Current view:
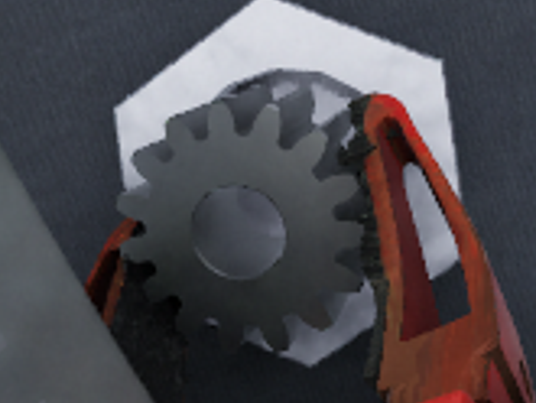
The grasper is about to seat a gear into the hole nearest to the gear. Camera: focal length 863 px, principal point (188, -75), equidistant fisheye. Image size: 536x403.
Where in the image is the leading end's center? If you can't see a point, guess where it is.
(277, 197)
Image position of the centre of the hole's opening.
(288, 183)
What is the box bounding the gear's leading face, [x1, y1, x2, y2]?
[170, 84, 391, 303]
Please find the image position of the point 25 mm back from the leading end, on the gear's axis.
(237, 232)
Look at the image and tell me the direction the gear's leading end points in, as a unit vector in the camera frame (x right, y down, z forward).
[0.34, 0.07, 0.94]
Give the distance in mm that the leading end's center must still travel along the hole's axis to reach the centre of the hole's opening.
Unclear from nearly end-on: probably 0 to 10 mm. A side view would settle it.
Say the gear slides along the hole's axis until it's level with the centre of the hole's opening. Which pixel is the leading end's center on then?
(279, 194)
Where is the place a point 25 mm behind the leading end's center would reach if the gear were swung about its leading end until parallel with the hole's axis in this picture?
(262, 215)
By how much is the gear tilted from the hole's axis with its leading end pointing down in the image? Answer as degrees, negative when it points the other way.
-7
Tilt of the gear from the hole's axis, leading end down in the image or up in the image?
Up
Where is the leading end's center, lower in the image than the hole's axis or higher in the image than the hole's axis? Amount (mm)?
Lower, 2.0 mm
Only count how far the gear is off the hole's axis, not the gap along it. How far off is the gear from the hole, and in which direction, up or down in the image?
2.0 mm down
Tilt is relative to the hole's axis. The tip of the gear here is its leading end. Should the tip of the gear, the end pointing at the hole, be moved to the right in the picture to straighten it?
No
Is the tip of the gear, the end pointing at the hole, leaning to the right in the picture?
Yes
